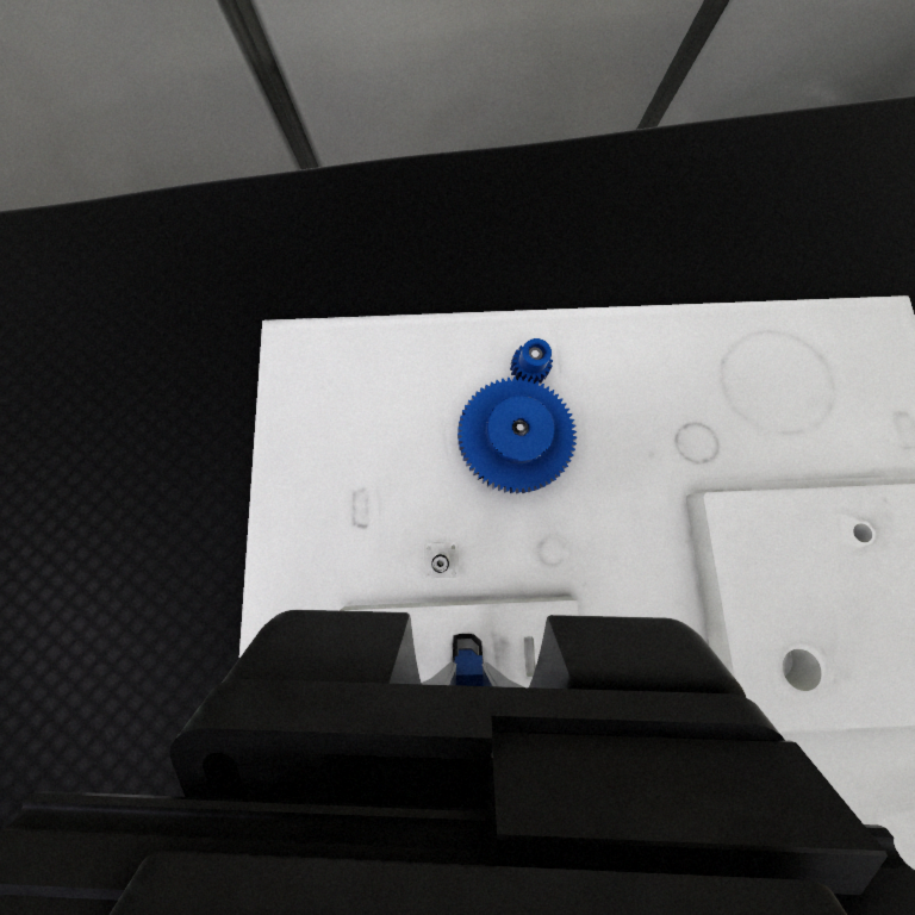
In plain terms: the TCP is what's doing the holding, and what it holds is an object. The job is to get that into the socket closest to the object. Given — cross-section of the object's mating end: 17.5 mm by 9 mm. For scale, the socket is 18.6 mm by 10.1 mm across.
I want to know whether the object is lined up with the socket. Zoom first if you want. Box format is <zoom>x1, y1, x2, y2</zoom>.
<zoom>410, 610, 530, 730</zoom>
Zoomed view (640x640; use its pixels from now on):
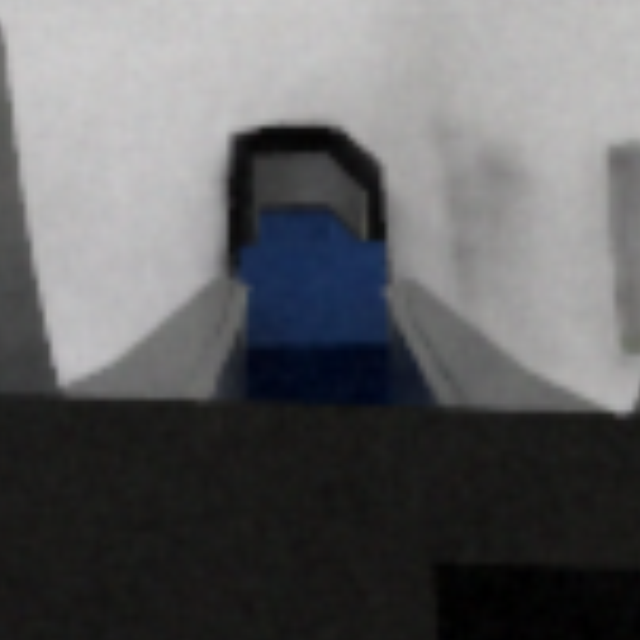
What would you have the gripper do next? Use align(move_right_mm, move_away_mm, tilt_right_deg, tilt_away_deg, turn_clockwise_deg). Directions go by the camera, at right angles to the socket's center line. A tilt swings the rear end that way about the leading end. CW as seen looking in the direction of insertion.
align(0.1, -2.0, 2, -6, -1)
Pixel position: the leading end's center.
(314, 311)
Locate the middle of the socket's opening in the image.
(311, 266)
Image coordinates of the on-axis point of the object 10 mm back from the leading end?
(315, 377)
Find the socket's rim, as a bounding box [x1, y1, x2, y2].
[251, 152, 371, 385]
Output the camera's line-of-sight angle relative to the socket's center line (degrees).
20
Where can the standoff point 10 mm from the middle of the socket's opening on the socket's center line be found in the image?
(315, 315)
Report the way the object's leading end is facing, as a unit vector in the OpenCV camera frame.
[0.03, 0.08, 1.00]
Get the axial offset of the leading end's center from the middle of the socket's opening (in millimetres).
4
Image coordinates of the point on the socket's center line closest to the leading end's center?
(313, 286)
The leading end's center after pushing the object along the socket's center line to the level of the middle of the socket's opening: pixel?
(313, 291)
